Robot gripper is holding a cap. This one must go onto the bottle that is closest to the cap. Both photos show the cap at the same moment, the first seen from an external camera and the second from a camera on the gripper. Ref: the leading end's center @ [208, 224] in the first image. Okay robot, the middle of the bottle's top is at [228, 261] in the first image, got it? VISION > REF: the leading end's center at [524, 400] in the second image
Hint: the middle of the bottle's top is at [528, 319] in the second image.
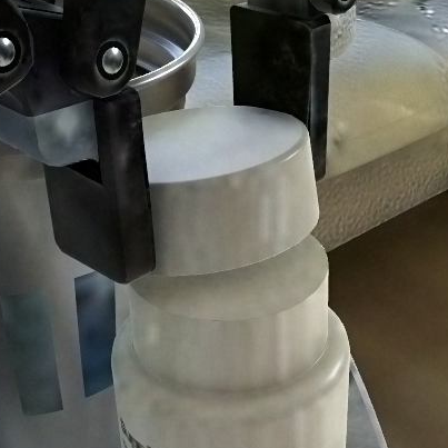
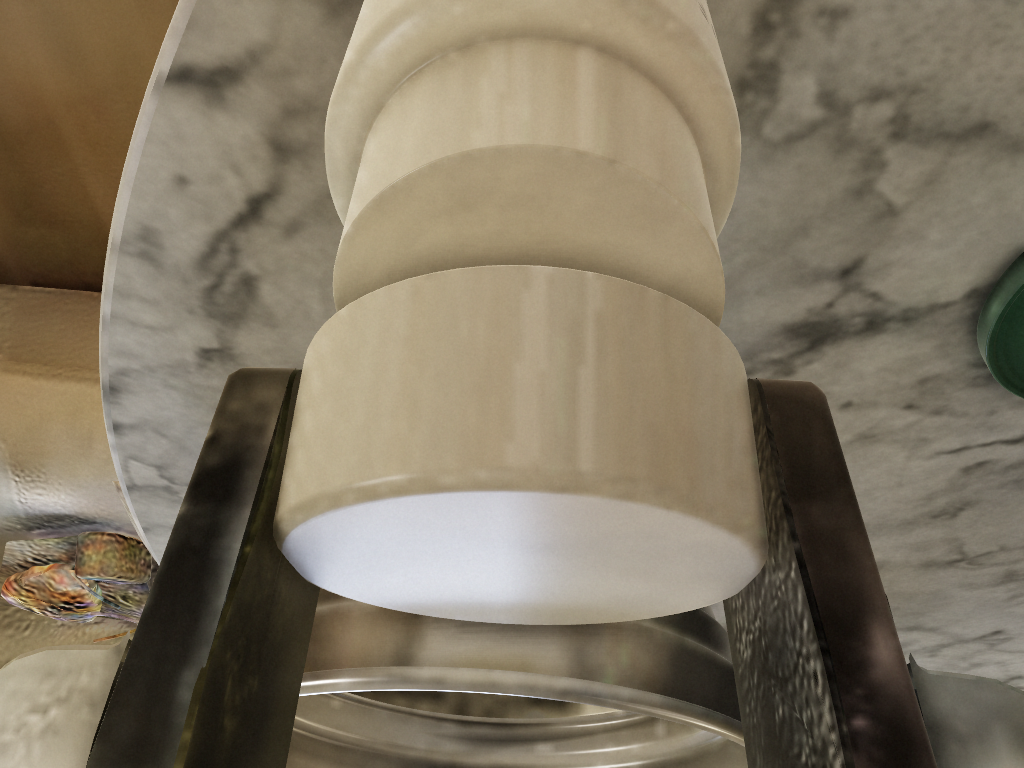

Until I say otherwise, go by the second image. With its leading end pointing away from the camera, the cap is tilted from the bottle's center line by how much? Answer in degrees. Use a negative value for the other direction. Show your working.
Leading end at [524, 400]
10 mm back along its center line: [522, 489]
If it were straight, that would be at [522, 481]
The difference has a component of 9.1 px farther from the camera
At about 5.31 px/mm, that's 9.1 / 5.31 = 1.7 mm
Its back end leans asin(1.7 / 10) = 10° that way, so its leading end points closer to the camera
Final answer: -10
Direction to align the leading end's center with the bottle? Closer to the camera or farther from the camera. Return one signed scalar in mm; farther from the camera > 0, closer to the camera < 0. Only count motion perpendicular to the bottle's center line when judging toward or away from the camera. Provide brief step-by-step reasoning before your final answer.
The second image: leading end at [524, 400], bottle at [528, 319]
The first image: leading end at [208, 224], bottle at [228, 261]
Let g be the gap along the axis, d the offset away from the second image's camera, and s the offset to the right in the second image
s ≈ -0.1 mm
In the second image it looks 8.6 mm out along the axis: 0.72 g + 0.69 d = 8.6
In the first image it looks -3.9 mm across the axis (right is positive): -0.69 d - 0.72 s = -3.9
Solving: g = 6.4 mm, d = 5.8 mm
Final answer: -5.8
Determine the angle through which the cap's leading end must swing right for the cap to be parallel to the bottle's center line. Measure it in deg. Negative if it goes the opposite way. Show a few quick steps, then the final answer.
Leading end at [524, 400]
10 mm back along its center line: [522, 489]
If it were straight, that would be at [522, 481]
The difference has a component of 0.5 px right
At about 10.16 px/mm, that's 0.5 / 10.16 = 0.0 mm
Its back end leans asin(0.0 / 10) = 0° that way
Final answer: 0
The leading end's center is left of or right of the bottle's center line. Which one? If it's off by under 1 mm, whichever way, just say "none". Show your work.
Leading end at [524, 400], bottle at [528, 319]
Gap along the axis ≈ 6.3 mm
Pushed straight on, it lands at [526, 355]
Its miss has a component of 1.3 px left
Scale that way ≈ 9.23 px/mm
Offset = 1.3 / 9.23 = 0.1 mm
Final answer: none
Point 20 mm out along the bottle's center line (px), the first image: [225, 176]
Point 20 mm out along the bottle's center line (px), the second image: [523, 482]
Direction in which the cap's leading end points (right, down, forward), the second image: [0.03, -0.87, 0.49]
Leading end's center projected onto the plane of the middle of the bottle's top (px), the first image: [209, 250]
